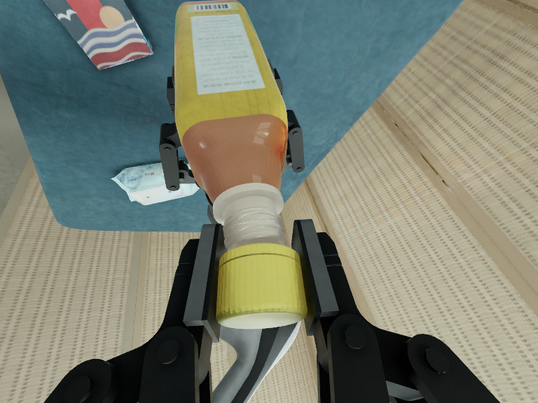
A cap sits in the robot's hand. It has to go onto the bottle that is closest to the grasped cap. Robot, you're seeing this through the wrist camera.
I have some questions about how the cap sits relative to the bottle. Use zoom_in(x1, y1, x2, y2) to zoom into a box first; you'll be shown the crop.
zoom_in(170, 210, 350, 390)
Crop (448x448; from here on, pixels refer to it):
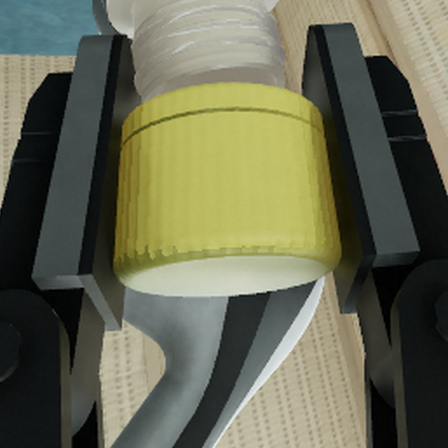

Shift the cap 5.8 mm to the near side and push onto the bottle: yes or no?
No. That move goes the wrong way. Swing the cap's tail end 8° right and 5° to the far side, pivoting on its leading end. Move the cap 5.8 mm to the far side. Then push it straight on.

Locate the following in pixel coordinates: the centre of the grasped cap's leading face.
(223, 126)

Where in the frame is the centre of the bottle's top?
(215, 95)

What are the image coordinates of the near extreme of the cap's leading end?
(215, 80)

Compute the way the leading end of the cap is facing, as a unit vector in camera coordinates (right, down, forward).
[-0.07, -0.79, 0.61]

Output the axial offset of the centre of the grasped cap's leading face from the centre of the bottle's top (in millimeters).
7.5

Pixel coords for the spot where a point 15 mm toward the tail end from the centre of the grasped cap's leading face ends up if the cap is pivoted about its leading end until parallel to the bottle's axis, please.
(243, 227)

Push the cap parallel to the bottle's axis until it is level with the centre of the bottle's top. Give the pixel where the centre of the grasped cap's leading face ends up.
(214, 82)

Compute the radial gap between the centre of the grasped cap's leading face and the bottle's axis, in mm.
5.8

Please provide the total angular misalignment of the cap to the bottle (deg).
10
